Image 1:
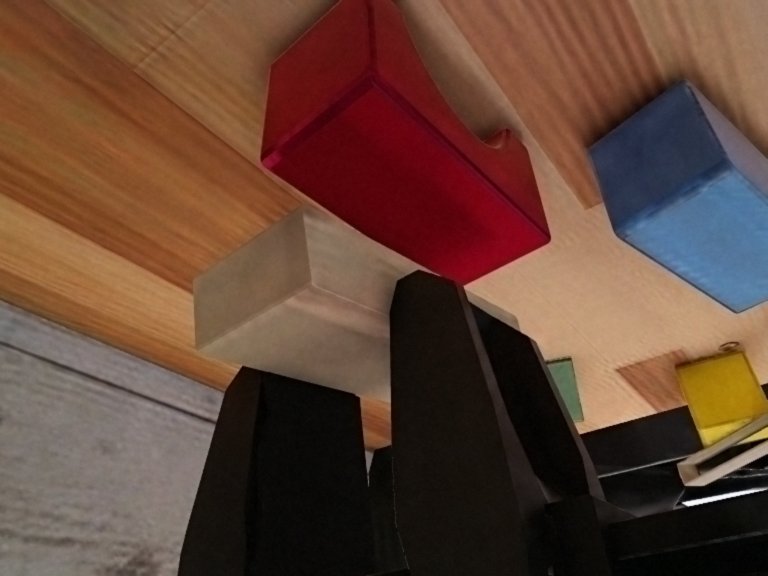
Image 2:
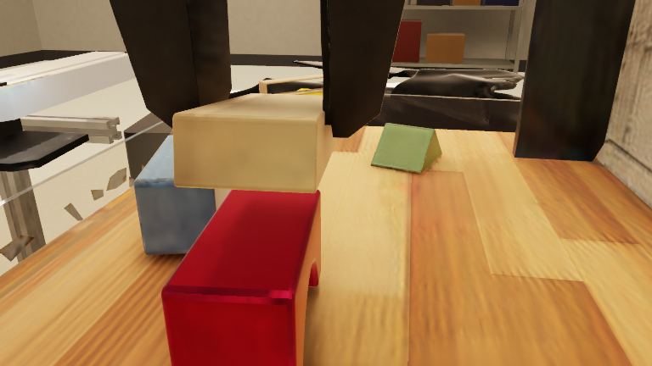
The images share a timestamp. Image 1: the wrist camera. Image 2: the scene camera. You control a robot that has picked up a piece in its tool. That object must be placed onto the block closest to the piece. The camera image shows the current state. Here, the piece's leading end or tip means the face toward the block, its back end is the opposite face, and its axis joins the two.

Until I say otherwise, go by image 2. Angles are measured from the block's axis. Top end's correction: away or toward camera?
toward
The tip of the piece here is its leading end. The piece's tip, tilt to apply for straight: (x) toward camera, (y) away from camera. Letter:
y
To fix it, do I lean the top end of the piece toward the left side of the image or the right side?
Left side
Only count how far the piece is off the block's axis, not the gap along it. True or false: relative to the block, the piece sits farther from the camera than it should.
False
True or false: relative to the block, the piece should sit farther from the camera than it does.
True
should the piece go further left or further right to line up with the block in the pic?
further left
